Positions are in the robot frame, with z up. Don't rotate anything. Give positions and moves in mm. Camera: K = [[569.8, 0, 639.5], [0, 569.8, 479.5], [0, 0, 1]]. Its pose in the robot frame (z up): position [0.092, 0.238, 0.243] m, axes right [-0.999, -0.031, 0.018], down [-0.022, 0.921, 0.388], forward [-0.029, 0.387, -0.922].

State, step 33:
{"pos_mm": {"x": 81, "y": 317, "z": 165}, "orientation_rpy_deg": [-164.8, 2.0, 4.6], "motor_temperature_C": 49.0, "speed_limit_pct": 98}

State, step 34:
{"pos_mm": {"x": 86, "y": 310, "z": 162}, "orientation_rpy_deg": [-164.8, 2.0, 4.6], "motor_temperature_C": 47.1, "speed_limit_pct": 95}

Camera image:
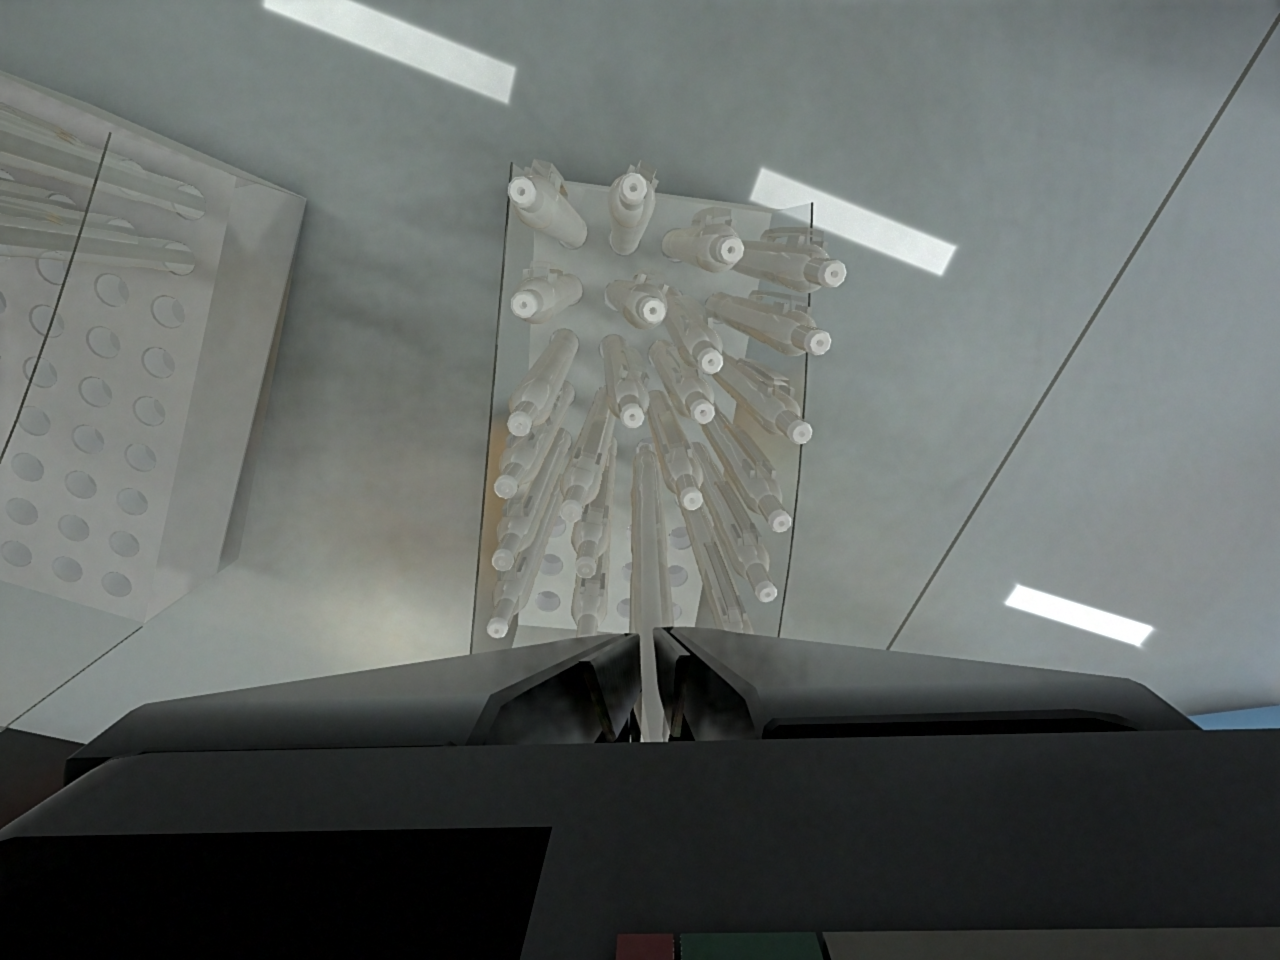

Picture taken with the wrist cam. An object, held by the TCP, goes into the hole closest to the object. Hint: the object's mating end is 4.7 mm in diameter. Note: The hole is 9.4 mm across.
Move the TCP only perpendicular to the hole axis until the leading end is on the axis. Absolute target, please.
{"x": 84, "y": 312, "z": 162}
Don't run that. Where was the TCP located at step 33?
{"x": 81, "y": 317, "z": 165}
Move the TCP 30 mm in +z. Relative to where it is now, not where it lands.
{"x": 0, "y": 0, "z": 30}
